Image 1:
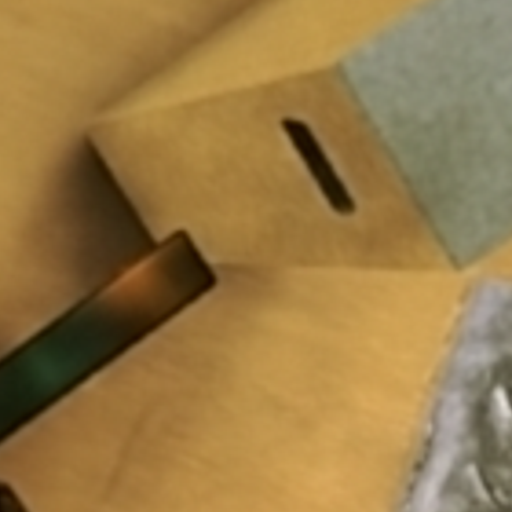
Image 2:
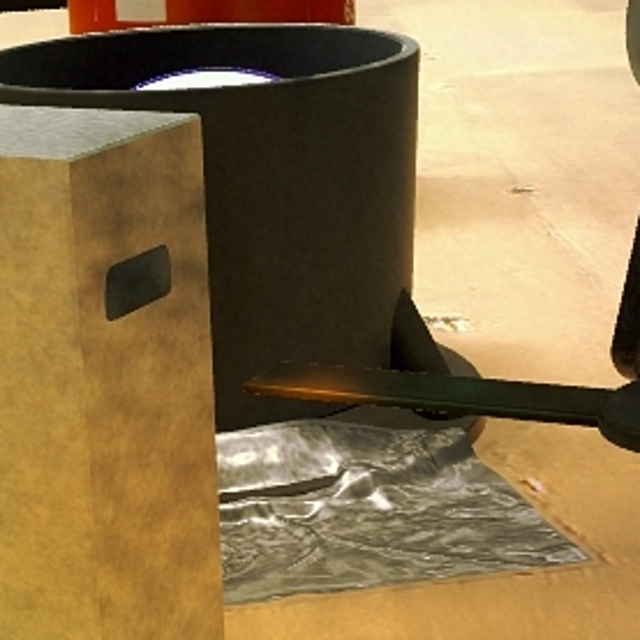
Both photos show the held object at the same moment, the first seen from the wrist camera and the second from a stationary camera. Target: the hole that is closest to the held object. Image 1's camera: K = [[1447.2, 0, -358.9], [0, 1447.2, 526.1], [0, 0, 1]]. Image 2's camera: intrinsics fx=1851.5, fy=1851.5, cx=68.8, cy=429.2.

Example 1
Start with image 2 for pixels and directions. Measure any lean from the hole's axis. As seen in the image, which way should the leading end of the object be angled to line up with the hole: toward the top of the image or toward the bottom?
top

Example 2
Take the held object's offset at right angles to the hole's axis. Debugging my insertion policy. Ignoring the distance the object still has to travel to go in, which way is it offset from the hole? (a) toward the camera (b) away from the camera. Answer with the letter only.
b

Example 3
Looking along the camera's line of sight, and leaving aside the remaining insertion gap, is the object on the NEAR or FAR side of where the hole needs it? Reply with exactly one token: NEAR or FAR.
FAR

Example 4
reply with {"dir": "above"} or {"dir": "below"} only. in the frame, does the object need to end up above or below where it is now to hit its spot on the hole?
{"dir": "above"}
